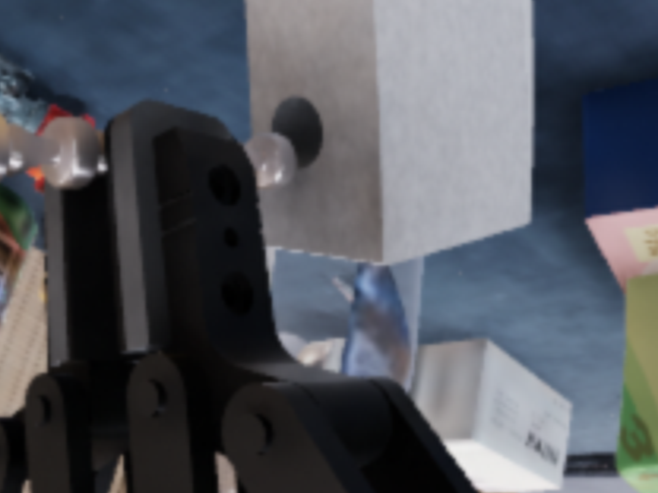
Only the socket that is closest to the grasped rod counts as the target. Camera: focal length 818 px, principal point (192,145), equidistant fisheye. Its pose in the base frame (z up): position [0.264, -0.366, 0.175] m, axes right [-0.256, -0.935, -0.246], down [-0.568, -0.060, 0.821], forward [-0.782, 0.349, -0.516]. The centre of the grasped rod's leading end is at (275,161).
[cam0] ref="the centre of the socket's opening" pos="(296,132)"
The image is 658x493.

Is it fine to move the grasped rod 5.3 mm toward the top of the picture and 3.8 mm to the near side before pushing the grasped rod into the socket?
No. Tilt the grasped rod's rear end 6° toward the bottom of the picture and 7° to the far side, pivoting on its leading end. Then make that move, and slide it straight in.

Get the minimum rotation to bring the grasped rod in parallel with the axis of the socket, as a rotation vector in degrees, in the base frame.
[-1, -6, 7]

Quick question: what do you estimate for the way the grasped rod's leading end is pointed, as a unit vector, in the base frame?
[-0.75, -0.43, -0.50]
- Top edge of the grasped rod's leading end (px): (274,134)
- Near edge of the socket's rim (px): (322,129)
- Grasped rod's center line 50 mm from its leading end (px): (66,152)
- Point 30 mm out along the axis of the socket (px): (172,143)
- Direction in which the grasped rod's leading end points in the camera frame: [0.72, 0.04, 0.70]
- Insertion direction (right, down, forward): [0.79, -0.07, 0.61]
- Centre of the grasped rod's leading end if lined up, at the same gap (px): (286,133)
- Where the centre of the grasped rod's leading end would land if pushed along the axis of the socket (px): (285,160)
